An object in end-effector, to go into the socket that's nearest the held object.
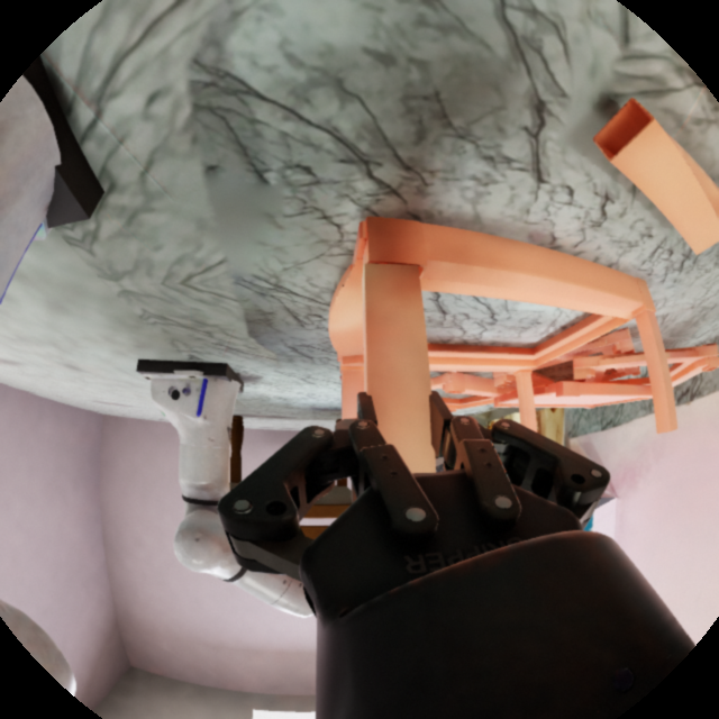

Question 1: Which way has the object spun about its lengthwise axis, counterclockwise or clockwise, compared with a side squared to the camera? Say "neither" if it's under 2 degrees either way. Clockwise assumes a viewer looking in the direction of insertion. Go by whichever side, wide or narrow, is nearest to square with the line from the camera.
clockwise
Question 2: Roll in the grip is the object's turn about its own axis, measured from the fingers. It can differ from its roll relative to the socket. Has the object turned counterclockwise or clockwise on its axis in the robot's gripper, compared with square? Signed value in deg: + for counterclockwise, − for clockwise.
0
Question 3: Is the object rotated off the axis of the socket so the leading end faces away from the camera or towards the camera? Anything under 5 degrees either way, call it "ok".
ok
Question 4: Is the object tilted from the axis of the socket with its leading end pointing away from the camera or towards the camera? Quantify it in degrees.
away, 2 degrees
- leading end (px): (389, 272)
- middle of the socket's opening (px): (394, 272)
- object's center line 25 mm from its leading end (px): (392, 305)
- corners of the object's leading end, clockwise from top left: (363, 263), (419, 265), (412, 281), (361, 280)
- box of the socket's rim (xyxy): [365, 262, 425, 282]
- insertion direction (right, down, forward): [-0.01, -0.96, 0.29]
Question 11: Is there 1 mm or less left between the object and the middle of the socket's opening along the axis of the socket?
yes
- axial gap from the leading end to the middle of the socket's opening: 1.0 mm
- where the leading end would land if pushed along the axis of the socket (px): (389, 271)
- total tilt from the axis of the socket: 2 degrees
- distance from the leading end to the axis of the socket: 3.9 mm
